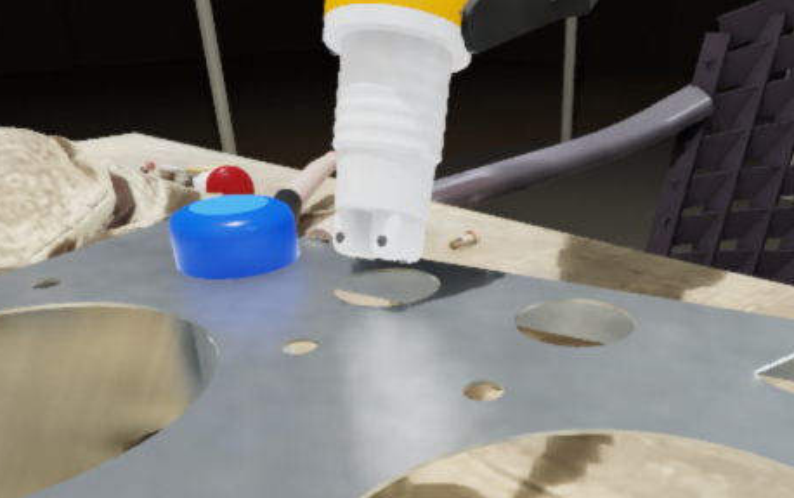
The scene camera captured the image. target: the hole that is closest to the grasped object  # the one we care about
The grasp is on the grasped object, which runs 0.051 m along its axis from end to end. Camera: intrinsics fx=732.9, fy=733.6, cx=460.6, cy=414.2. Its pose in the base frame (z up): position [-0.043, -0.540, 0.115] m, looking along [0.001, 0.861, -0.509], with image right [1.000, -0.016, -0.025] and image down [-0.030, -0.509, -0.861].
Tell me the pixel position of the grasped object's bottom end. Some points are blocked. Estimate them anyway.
(376, 260)

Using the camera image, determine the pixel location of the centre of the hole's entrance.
(387, 286)

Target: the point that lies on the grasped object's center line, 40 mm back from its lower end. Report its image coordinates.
(398, 37)

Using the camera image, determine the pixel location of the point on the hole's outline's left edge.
(333, 289)

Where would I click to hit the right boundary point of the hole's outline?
(439, 282)

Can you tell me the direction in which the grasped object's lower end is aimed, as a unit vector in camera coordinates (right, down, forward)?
[-0.12, 0.98, 0.16]

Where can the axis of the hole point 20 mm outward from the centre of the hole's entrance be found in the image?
(379, 186)

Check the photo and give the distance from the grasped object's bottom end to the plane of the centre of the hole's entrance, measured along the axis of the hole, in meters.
0.0077 m

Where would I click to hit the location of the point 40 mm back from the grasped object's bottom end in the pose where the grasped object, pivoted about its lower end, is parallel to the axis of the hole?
(356, 23)

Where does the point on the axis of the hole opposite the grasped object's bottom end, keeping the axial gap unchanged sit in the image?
(384, 249)

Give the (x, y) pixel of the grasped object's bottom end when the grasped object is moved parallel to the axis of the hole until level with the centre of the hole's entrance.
(380, 297)

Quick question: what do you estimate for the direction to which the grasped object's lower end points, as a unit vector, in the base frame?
[-0.15, -0.36, -0.92]

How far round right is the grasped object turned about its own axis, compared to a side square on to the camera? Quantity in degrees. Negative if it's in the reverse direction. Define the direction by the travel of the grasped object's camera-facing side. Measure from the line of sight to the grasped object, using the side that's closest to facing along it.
-33

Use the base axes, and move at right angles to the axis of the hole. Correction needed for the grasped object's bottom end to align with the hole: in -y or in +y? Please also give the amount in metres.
+y, 0.0064 m

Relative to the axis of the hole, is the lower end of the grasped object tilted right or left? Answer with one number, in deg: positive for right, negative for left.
-11

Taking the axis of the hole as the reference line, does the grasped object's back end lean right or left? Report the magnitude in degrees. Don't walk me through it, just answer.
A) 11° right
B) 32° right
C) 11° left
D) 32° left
A

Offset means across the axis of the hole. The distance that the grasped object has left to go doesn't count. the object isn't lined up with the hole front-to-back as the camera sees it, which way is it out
forward, toward the camera

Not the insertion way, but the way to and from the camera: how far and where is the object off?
6.2 mm too close to the camera

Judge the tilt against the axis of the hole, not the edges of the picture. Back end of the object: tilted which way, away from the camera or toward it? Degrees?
Away from the camera, 20°

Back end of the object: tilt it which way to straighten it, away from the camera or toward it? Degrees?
Toward the camera, 20°

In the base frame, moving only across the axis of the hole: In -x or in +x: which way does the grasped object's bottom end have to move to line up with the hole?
+x

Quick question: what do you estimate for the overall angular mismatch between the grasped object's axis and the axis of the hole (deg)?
23°

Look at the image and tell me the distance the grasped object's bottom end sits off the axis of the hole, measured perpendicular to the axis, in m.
0.0064 m
